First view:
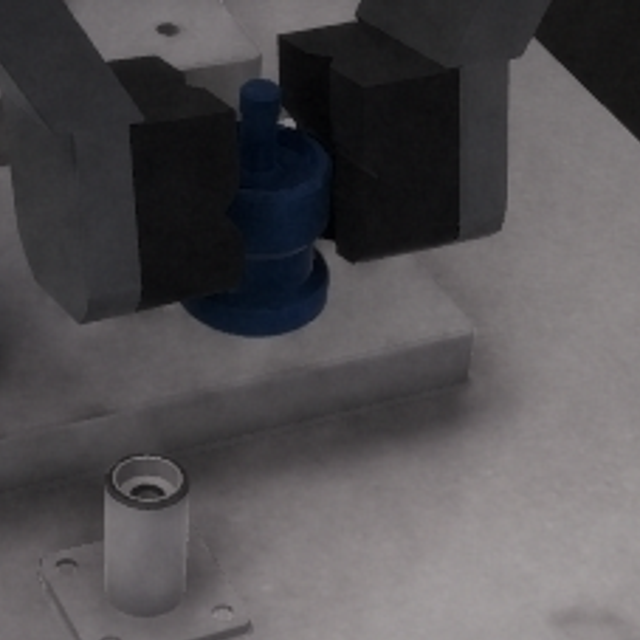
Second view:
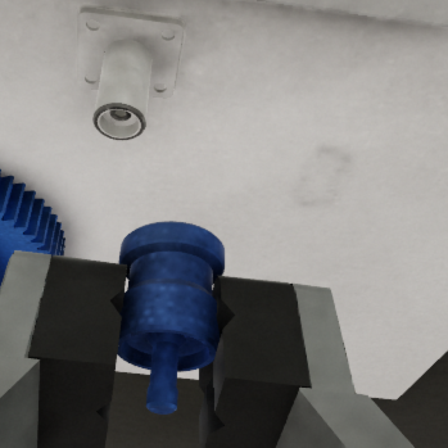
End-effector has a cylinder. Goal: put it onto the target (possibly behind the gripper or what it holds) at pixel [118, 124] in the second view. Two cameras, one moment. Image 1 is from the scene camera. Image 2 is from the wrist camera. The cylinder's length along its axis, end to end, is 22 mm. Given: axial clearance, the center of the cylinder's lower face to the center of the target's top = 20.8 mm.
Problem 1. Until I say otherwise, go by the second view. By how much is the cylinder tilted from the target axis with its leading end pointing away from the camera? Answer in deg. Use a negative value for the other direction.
0.0
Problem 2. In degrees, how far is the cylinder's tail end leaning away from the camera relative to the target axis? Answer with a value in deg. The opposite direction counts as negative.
0.0
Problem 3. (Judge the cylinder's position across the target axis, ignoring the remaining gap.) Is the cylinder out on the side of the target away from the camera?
Yes
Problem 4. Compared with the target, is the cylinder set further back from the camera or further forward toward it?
Further back
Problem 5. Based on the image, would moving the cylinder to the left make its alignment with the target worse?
No
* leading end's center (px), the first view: (251, 294)
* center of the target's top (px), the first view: (147, 478)
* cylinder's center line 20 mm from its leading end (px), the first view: (262, 109)
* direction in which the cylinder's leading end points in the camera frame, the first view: [-0.13, 0.73, 0.67]
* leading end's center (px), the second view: (172, 248)
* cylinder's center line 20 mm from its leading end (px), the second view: (163, 392)
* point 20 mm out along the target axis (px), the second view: (103, 231)
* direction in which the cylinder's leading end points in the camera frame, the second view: [0.05, -0.75, 0.66]
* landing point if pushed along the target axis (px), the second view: (179, 135)
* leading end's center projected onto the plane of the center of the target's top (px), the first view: (242, 462)
